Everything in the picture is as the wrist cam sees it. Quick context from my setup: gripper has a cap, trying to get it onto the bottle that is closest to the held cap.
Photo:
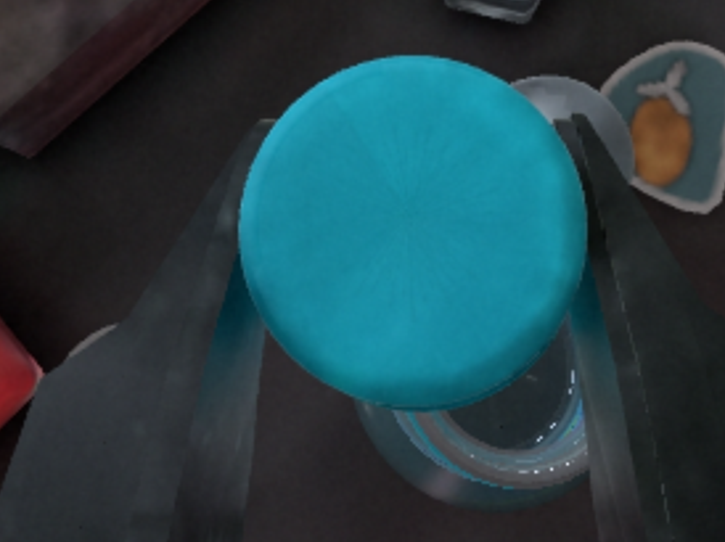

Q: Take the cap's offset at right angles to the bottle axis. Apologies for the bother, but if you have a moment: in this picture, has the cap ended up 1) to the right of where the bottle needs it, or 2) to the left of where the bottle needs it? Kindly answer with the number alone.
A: 2

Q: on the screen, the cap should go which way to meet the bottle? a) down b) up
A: a

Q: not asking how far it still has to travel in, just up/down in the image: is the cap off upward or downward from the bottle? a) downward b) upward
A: b
